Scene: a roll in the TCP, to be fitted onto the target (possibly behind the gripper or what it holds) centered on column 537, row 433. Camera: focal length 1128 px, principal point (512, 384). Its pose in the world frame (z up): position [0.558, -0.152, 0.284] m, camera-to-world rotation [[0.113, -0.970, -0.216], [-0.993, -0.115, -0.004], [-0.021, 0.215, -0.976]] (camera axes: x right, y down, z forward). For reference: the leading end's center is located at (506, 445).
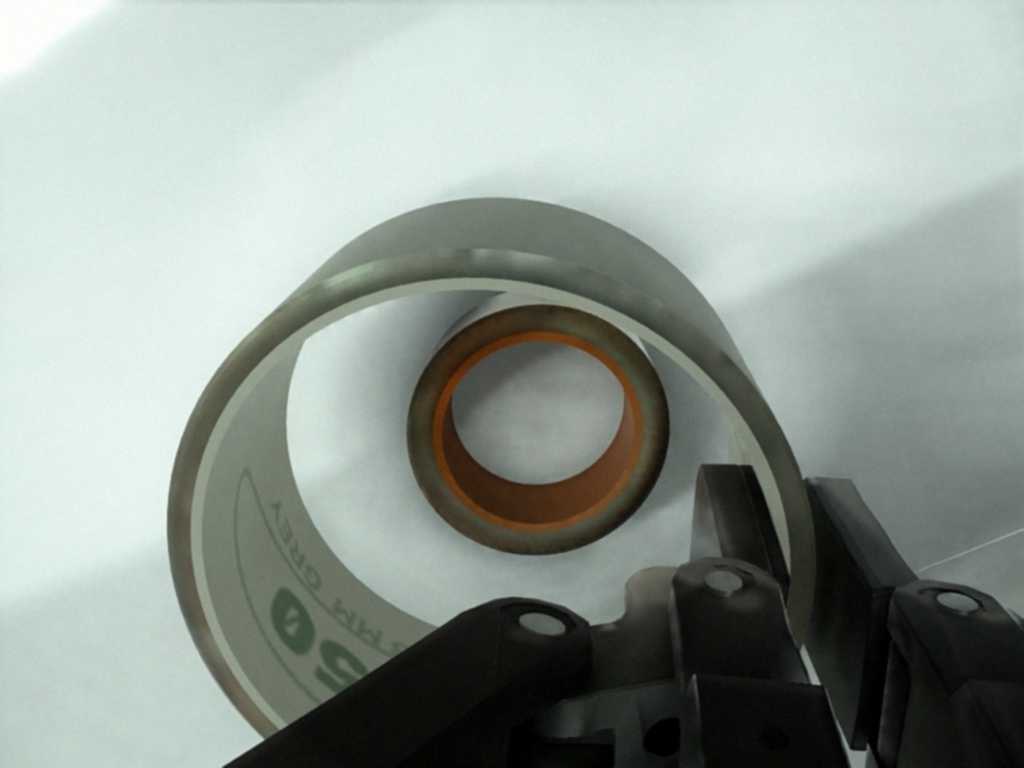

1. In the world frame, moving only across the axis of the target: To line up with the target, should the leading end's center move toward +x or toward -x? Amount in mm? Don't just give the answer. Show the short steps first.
Move to the right ≈ 5.4 mm, along [0.11, -0.99, 0.00]
Move toward the bottom of the picture ≈ 0.3 mm, along [-0.99, -0.11, 0.00]
x: 5.4 × 0.11 + 0.3 × -0.99 = 0.3 mm
Final answer: 0.3 mm +x
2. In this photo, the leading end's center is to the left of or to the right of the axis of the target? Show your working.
Leading end at (506, 445), target at (537, 433)
Gap along the axis ≈ 9.5 mm
Pushed straight on, it lands at (507, 431)
Its miss has a component of 29.9 px to the left
Scale that way ≈ 5.5 px/mm
Offset = 29.9 / 5.5 = 5.4 mm
Final answer: left
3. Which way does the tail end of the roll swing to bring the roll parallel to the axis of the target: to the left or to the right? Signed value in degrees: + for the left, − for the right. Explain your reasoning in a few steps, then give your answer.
Leading end at (506, 445)
30 mm back along its center line: (495, 516)
If it were straight, that would be at (500, 500)
The difference has a component of 4.9 px to the left
At about 6.76 px/mm, that's 4.9 / 6.76 = 0.7 mm
Its tail end leans asin(0.7 / 30) = 1° that way, so its leading end points to the right
Final answer: -1
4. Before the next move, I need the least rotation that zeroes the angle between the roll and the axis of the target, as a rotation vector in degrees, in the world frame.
[1, 5, 0]
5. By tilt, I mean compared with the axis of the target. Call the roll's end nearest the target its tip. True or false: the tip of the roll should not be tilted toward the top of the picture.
True
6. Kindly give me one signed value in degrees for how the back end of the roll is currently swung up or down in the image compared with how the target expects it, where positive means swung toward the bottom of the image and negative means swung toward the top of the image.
+5°
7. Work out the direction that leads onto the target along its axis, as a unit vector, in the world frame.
[0.00, 0.00, -1.00]
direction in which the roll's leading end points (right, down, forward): [0.05, -0.29, 0.95]
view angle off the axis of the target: 15°
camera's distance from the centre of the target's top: 20.5 cm
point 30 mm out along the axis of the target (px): (537, 483)
